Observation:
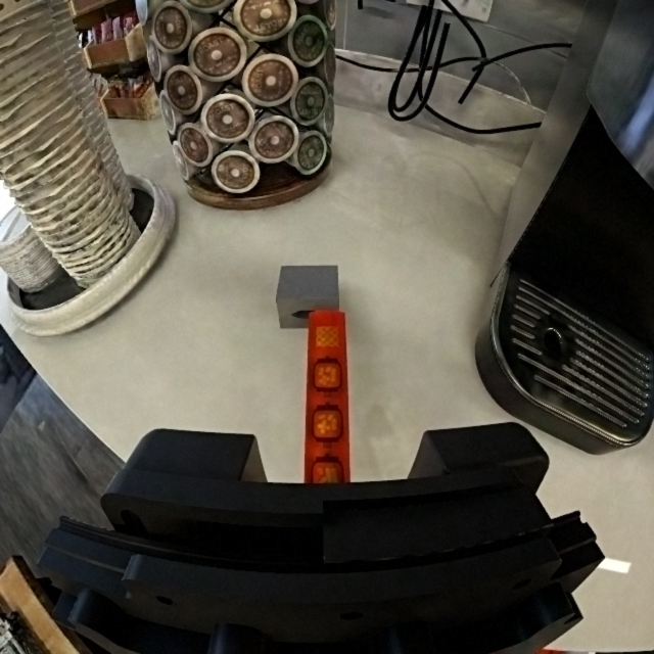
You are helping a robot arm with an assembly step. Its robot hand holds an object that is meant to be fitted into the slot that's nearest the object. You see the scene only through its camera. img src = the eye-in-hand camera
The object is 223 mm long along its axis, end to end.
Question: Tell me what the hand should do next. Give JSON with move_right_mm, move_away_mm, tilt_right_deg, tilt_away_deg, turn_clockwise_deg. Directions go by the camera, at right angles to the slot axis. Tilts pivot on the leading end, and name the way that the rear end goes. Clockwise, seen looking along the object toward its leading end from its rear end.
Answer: {"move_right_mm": -10.9, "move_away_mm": 9.6, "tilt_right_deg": -1, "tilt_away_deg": -10, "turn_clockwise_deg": 0}
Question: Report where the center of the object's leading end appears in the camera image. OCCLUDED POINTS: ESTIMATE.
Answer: (326, 312)
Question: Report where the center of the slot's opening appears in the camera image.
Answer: (309, 314)
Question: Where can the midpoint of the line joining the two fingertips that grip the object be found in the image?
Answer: (325, 495)
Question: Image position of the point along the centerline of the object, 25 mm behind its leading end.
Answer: (326, 347)
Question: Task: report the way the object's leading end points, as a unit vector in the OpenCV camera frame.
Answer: [0.00, -0.84, 0.54]
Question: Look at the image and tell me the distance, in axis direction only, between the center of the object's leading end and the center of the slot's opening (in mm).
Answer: 7.3 mm
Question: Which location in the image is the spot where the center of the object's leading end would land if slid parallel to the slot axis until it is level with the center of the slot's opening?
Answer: (326, 304)
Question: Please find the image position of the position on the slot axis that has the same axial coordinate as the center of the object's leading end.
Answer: (309, 322)
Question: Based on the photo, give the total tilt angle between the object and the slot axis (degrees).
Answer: 10 degrees
